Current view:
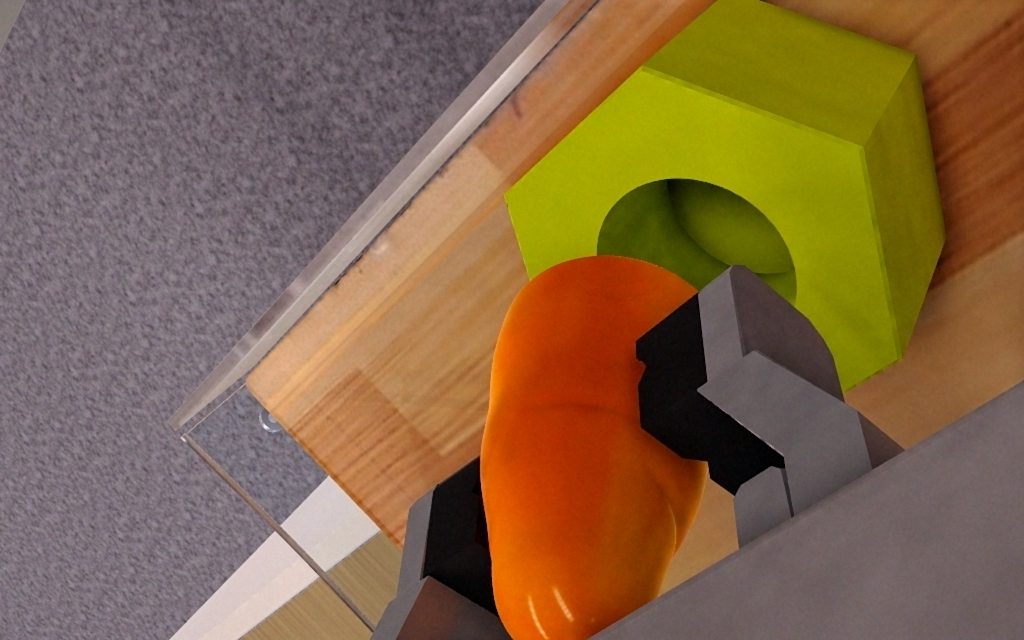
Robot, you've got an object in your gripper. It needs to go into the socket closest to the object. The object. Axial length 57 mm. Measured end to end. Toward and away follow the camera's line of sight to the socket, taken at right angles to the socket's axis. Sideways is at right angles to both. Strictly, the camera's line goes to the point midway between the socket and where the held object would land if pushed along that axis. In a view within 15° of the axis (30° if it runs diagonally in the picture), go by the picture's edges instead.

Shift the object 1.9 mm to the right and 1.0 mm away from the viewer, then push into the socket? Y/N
No. Swing the object's tail end 11° to the left and 7° away from the viewer, pivoting on its leading end. Then make that move, and guide it straight in.
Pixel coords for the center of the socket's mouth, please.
x=692, y=274
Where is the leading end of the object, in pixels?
x=616, y=356
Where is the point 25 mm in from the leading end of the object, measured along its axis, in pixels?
x=586, y=465
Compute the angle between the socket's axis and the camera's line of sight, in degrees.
32
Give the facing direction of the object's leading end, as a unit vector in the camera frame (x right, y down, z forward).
[0.21, -0.48, 0.85]
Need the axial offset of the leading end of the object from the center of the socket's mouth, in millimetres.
29.8
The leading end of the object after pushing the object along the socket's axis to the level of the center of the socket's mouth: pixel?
x=686, y=263
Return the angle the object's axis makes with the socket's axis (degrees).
13
